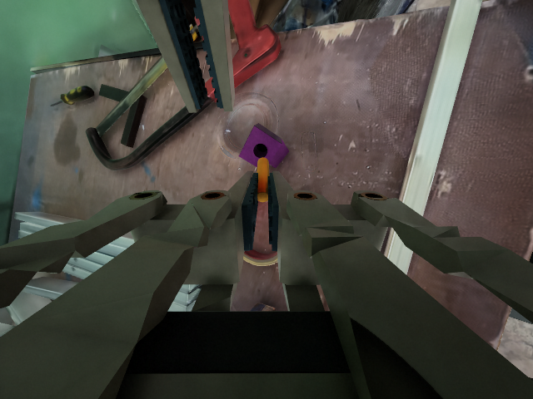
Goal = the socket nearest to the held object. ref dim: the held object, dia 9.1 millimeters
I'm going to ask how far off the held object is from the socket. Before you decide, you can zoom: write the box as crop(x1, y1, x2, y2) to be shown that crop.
crop(210, 120, 310, 220)
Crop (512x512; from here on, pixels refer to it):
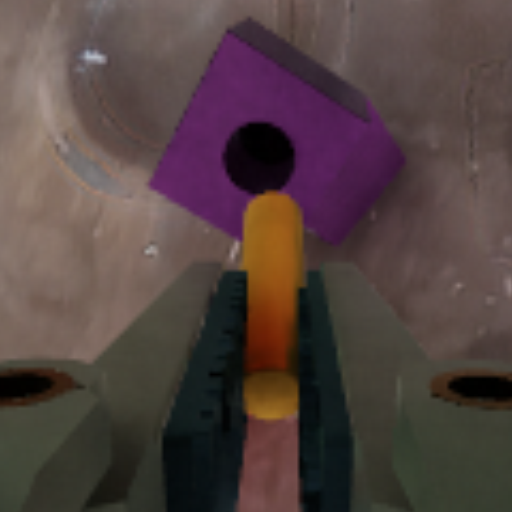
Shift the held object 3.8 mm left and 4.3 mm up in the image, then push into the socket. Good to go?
Not yet. Swing the held object's back end 4 degrees left and 15 degrees up in the image, pivoting on its leading end. Then make that move, and slide it straight in.
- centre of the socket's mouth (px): (259, 159)
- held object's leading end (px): (273, 209)
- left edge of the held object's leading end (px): (248, 210)
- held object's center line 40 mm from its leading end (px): (270, 376)
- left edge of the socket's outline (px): (223, 158)
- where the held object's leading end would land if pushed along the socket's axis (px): (280, 184)
